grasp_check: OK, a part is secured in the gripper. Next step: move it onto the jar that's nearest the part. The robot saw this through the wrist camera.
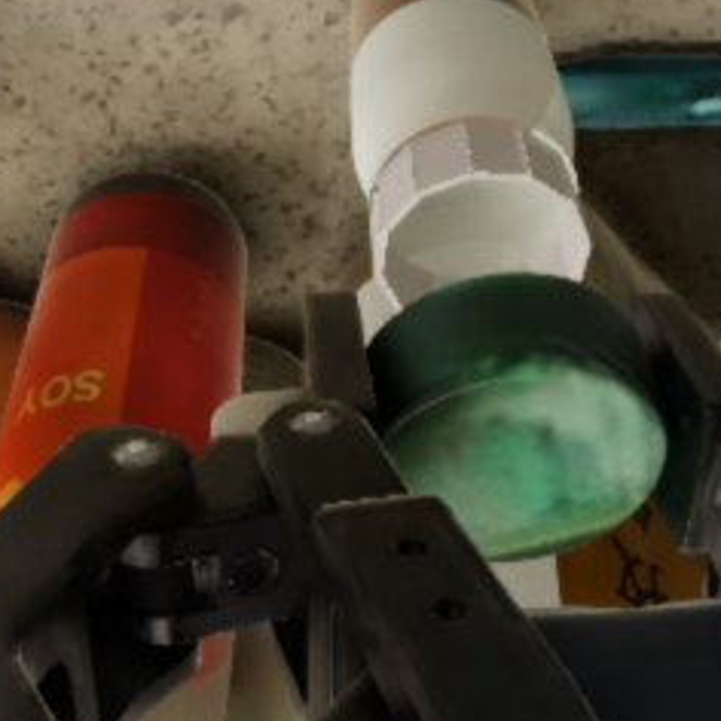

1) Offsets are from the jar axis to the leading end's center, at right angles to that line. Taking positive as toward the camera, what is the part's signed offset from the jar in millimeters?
+7 mm
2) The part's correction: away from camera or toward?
Away from the camera.
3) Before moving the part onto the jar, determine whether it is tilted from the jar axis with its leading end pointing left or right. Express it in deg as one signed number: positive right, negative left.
-0.7
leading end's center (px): [499, 381]
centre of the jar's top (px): [482, 259]
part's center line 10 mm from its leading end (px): [509, 436]
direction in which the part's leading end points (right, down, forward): [-0.04, -0.68, 0.73]
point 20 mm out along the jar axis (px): [496, 344]
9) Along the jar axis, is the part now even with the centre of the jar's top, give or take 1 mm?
no
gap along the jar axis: 34 mm
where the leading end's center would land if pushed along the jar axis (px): [474, 228]
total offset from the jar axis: 7 mm
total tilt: 1.1°
